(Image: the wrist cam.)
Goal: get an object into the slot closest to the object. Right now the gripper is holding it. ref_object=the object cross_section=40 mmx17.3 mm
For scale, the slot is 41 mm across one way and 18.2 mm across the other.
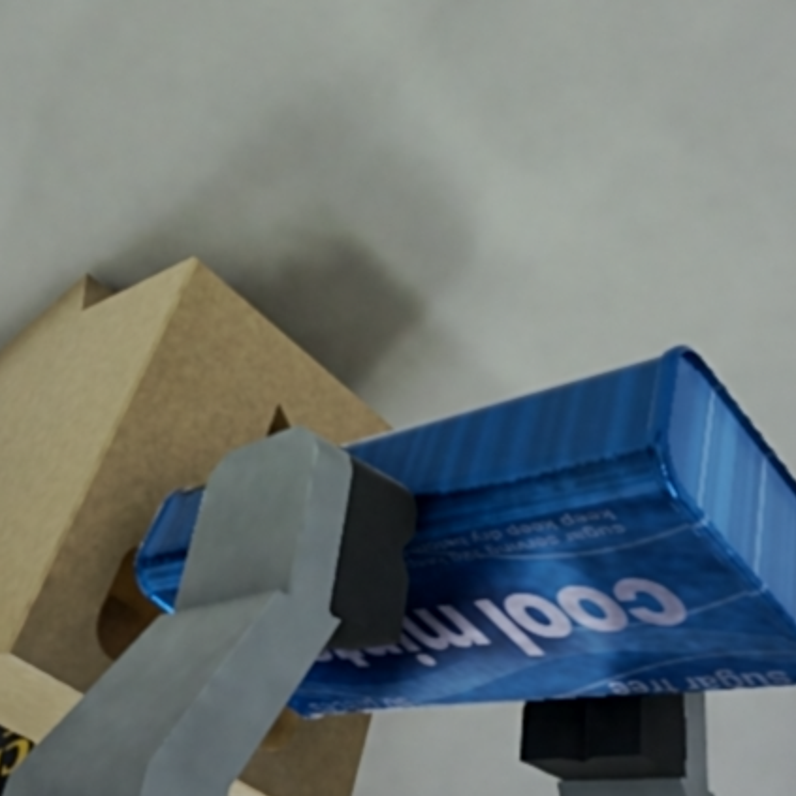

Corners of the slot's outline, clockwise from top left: [135, 529], [318, 651], [285, 761], [84, 644]
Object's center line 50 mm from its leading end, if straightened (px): [532, 568]
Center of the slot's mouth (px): [212, 648]
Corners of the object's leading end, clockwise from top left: [175, 474], [352, 627], [316, 731], [120, 579]
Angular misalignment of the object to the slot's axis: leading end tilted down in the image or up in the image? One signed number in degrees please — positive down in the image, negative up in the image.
1
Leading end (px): [247, 605]
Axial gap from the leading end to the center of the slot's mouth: 13.2 mm
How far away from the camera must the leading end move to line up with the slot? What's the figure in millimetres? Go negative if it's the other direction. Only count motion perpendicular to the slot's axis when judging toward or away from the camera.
3.6
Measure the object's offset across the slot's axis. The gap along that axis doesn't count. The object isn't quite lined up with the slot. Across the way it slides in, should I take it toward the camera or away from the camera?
away
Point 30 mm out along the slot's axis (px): [351, 635]
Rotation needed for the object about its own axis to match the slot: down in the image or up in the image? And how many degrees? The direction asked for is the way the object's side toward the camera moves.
Down, 5°
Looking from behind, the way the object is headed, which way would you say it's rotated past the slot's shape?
Clockwise.
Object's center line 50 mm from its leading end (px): [533, 558]
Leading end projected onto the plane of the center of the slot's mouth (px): [191, 612]
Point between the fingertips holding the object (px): [482, 549]
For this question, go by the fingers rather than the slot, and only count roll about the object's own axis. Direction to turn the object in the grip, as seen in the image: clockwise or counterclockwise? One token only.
counterclockwise
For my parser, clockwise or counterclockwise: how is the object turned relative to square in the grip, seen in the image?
clockwise
